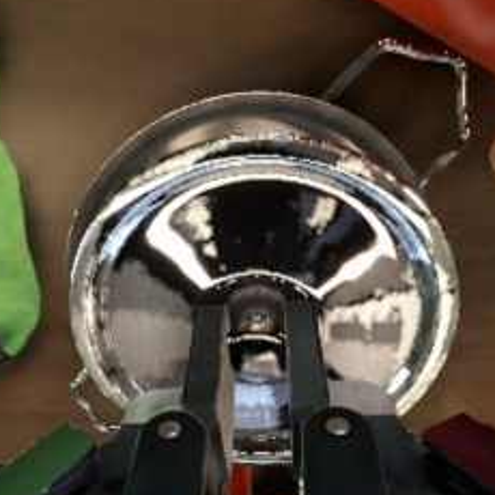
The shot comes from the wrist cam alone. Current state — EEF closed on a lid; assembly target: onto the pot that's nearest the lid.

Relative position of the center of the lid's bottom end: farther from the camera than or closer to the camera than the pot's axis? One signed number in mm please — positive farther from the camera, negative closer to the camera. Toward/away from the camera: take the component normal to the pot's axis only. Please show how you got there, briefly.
Leading end at (257, 326), pot at (250, 287)
Gap along the axis ≈ 10.8 mm
Pushed straight on, it lands at (251, 305)
Its miss has a component of 18.0 px farther from the camera
Scale that way ≈ 3.11 px/mm
Offset = 18.0 / 3.11 = 5.8 mm
So: 5.8
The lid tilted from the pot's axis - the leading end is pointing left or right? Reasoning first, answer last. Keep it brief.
Leading end at (257, 326)
10 mm back along its center line: (257, 349)
If it were straight, that would be at (262, 348)
The difference has a component of 5.3 px left
At about 4.11 px/mm, that's 5.3 / 4.11 = 1.3 mm
Its rear end leans asin(1.3 / 10) = 7° that way, so its leading end points right
So: right
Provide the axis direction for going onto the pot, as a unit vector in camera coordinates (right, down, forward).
[-0.05, -0.53, 0.85]
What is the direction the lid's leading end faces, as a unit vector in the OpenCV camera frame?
[0.08, -0.53, 0.84]
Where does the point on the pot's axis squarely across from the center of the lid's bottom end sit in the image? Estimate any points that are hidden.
(255, 307)
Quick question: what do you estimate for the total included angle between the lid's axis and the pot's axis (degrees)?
8
